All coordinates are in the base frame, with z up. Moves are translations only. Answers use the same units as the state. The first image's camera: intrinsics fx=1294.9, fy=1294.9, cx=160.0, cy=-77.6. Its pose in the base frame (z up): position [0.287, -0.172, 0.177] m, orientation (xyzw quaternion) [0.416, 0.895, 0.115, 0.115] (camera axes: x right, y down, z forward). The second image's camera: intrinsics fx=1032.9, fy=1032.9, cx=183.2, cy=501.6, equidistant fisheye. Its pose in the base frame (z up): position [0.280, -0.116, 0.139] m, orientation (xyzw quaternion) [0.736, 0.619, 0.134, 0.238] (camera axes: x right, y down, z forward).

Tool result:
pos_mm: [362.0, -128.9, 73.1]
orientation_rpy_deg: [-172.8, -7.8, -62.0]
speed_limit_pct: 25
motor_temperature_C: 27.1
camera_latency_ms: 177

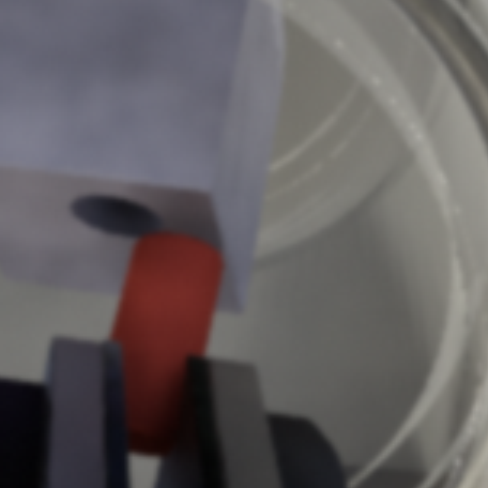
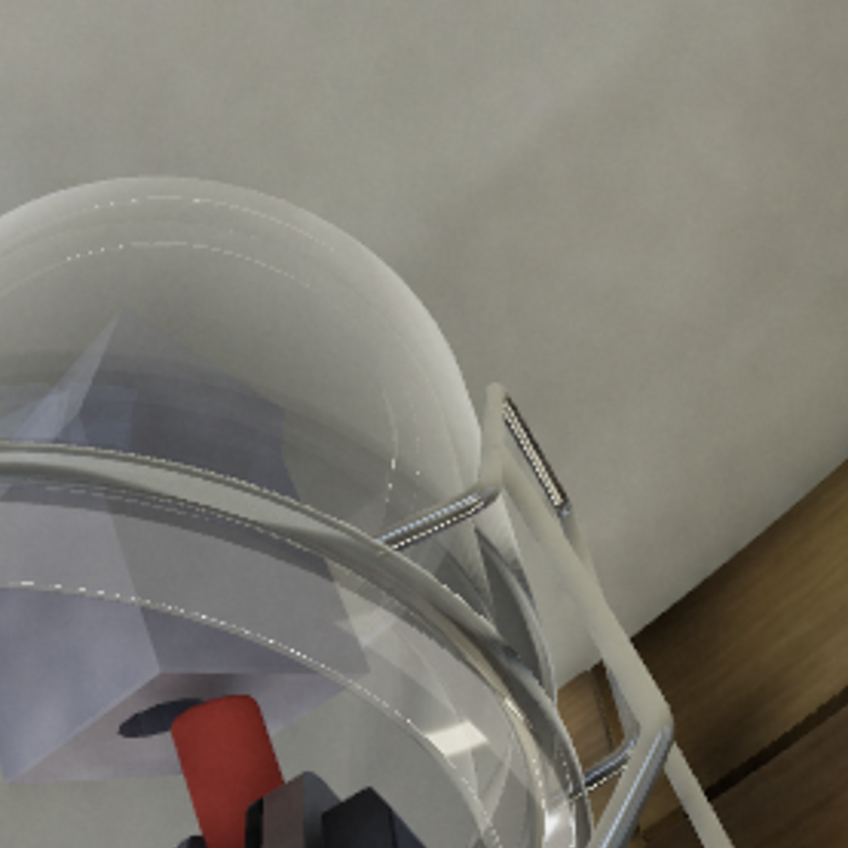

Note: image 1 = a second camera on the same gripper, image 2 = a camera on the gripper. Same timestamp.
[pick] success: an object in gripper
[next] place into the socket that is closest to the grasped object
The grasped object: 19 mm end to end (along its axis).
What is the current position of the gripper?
[362.0, -128.9, 73.1]
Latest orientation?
[-172.8, -7.8, -62.0]
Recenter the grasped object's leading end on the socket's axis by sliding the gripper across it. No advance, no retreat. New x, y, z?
[366.6, -134.4, 72.0]
